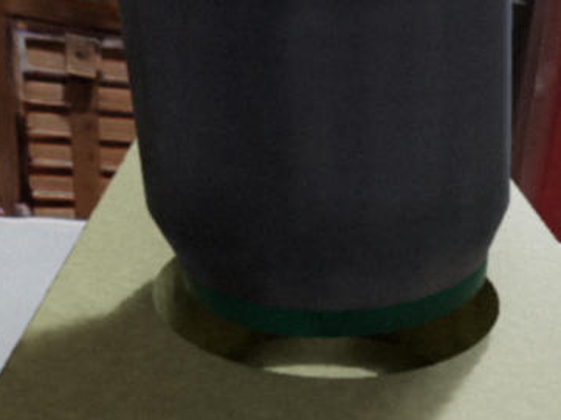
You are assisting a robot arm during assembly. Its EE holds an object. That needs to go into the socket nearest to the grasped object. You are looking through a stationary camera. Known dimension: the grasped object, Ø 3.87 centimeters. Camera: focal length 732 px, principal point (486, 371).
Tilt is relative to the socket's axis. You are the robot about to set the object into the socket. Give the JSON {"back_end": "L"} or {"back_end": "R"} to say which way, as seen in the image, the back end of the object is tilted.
{"back_end": "L"}

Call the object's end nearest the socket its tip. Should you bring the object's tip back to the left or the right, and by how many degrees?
The left, 5°
